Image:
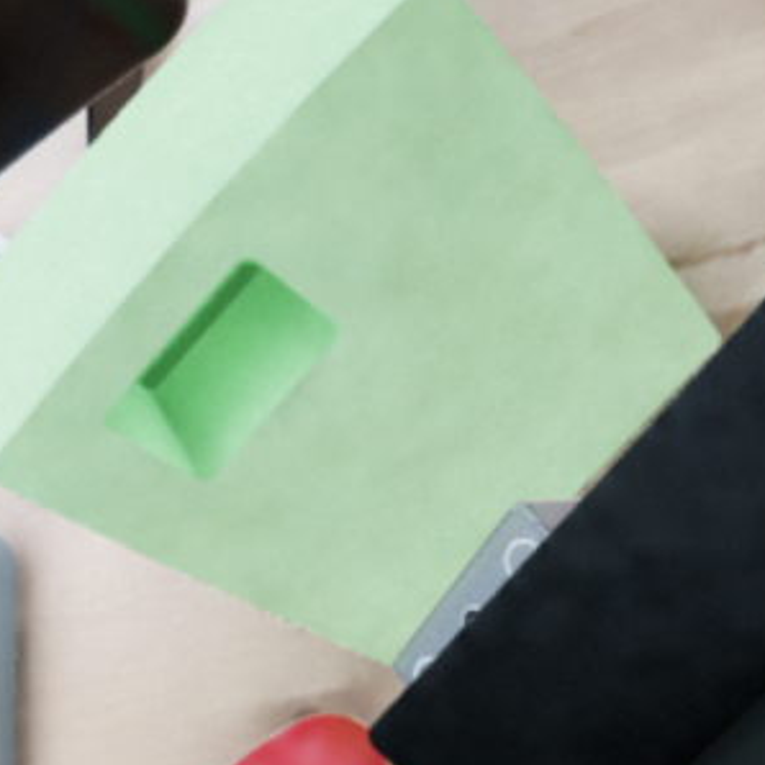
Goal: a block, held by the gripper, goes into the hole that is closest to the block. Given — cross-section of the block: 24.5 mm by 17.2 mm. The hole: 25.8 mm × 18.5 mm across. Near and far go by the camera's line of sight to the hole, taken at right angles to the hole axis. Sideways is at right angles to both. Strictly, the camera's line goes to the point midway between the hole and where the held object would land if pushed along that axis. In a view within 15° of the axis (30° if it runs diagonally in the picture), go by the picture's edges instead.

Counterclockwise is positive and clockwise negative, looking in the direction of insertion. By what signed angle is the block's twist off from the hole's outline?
+20°
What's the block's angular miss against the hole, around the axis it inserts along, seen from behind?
20 degrees counterclockwise
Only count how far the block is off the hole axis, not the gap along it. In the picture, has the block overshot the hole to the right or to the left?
It has overshot to the right.
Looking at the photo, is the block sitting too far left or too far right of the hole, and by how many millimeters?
Too far right, 10.3 mm
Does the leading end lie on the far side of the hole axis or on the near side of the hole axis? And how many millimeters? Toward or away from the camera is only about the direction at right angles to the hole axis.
far side, 13.9 mm
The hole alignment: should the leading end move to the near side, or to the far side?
near side
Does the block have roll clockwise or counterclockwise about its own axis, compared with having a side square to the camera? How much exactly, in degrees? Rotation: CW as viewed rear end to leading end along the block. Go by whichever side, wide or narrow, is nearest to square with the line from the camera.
counterclockwise, 31°
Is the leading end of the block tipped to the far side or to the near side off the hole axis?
near side
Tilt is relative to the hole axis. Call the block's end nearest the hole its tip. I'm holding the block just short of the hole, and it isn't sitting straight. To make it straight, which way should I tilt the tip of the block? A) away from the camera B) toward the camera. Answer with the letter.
A
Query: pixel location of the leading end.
x=496, y=578
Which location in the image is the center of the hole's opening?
x=223, y=375
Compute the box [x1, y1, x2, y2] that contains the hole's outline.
[98, 253, 344, 484]
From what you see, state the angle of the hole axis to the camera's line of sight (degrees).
39°
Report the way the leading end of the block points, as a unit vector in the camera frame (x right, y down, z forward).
[-0.60, -0.69, 0.41]
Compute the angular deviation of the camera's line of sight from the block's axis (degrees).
69°
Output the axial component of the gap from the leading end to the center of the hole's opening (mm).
36.8 mm
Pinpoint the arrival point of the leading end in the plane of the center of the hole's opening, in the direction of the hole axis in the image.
x=342, y=391
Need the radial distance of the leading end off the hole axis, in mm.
17.3 mm
